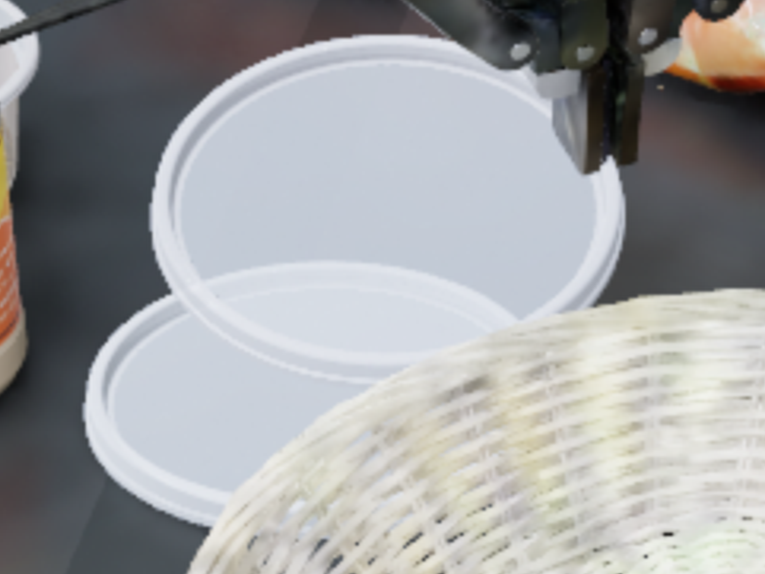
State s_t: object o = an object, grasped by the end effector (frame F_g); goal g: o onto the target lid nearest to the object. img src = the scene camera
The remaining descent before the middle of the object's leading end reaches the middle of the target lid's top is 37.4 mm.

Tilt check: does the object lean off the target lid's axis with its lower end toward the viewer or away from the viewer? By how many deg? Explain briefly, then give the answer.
Lower end at [388, 213]
10 mm back along its center line: [388, 185]
If it were straight, that would be at [387, 178]
The difference has a component of 5.2 px toward the viewer
At about 1.93 px/mm, that's 5.2 / 1.93 = 2.7 mm
Its rear end leans asin(2.7 / 10) = 16° that way, so its lower end points away from the viewer
Final answer: Away, 16 degrees
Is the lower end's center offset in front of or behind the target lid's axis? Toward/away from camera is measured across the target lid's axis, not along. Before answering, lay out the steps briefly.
Lower end at [388, 213], target lid at [318, 376]
Gap along the axis ≈ 37.4 mm
Pushed straight on, it lands at [391, 338]
Its miss has a component of 36.0 px away from the viewer
Scale that way ≈ 2.06 px/mm
Offset = 36.0 / 2.06 = 17.5 mm
Final answer: Behind
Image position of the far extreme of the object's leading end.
[381, 53]
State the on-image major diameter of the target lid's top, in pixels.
461 px
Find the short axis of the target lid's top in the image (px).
247 px
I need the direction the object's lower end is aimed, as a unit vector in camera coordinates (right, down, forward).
[-0.03, 0.64, 0.77]
